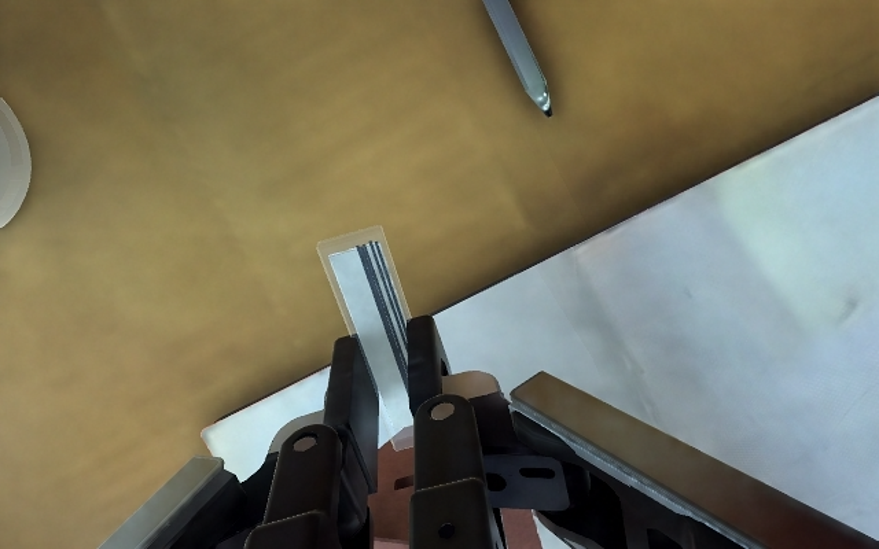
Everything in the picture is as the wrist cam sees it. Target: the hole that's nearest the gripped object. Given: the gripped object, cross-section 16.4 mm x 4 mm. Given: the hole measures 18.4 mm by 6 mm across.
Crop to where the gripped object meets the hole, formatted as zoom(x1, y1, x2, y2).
zoom(260, 259, 550, 549)
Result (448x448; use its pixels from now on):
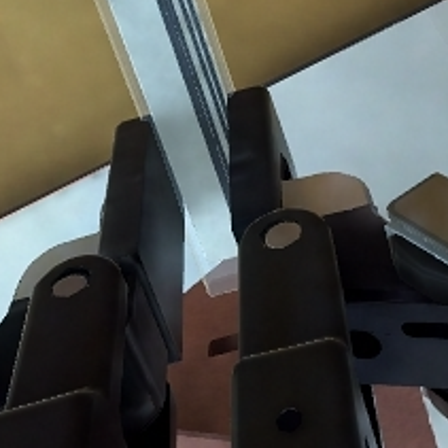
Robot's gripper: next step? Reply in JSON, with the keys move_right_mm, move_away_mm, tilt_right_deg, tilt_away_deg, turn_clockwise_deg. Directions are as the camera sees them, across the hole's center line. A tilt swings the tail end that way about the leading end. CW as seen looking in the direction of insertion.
{"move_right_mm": -2.1, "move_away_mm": -8.0, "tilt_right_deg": 1, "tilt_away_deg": 16, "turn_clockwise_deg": 1}
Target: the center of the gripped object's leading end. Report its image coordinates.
(250, 280)
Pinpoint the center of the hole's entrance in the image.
(256, 335)
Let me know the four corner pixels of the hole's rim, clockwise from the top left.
(209, 340), (304, 314), (305, 330), (207, 358)
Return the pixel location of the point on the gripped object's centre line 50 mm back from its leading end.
(170, 54)
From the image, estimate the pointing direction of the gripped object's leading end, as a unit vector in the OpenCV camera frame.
[0.25, 0.87, 0.43]
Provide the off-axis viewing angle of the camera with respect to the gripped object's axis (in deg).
50 degrees
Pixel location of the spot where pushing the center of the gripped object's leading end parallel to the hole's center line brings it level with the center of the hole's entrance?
(261, 312)
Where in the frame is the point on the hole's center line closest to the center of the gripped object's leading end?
(245, 302)
